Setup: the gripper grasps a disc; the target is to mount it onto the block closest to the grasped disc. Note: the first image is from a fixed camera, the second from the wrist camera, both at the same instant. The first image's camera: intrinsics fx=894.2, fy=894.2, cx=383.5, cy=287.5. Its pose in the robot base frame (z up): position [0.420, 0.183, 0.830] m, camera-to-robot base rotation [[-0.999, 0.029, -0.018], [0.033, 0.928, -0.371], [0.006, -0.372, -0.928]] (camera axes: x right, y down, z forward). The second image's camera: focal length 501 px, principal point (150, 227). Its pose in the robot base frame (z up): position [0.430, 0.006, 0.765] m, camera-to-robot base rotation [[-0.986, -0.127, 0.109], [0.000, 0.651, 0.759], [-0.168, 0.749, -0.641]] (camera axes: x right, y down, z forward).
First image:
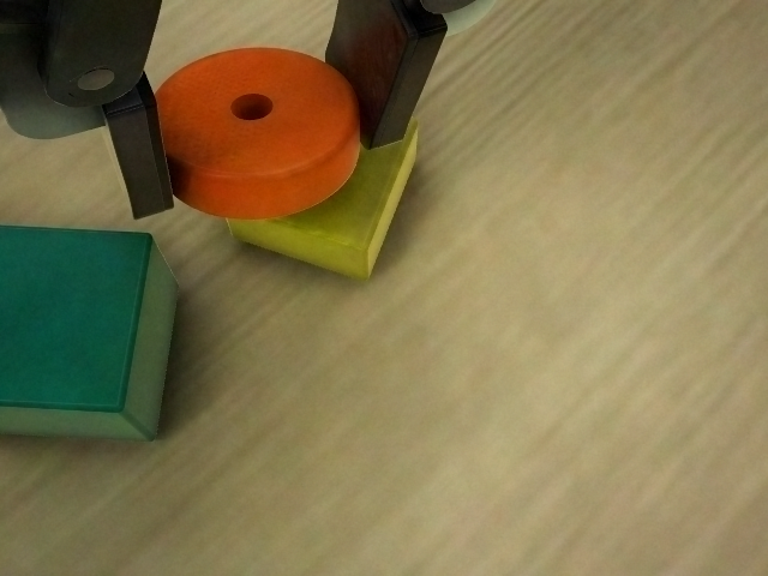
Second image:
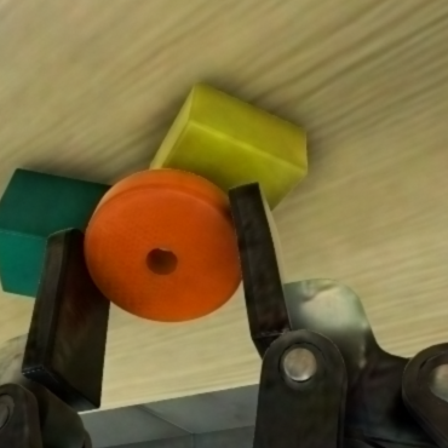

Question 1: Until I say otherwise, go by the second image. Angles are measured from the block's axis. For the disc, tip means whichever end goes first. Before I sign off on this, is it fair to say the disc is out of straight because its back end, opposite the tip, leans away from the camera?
No
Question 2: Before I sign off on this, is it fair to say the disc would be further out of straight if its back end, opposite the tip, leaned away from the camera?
No
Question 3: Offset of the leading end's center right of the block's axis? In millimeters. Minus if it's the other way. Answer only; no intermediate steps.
-10
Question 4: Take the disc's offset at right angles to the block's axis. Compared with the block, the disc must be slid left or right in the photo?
Right
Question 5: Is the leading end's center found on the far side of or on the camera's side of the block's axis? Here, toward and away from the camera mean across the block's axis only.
Far side
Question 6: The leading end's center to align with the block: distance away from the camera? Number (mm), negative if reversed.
-6
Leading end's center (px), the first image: (258, 151)
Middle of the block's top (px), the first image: (321, 158)
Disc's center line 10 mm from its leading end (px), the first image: (253, 107)
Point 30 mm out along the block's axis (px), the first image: (310, 67)
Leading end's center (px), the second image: (167, 237)
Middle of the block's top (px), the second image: (218, 191)
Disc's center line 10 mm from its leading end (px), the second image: (162, 260)
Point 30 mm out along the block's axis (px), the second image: (206, 291)
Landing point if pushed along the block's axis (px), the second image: (174, 200)
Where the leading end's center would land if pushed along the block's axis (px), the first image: (266, 184)
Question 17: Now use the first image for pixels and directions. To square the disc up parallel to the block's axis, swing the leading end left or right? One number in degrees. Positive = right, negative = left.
4
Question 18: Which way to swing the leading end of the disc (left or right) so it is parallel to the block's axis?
Right
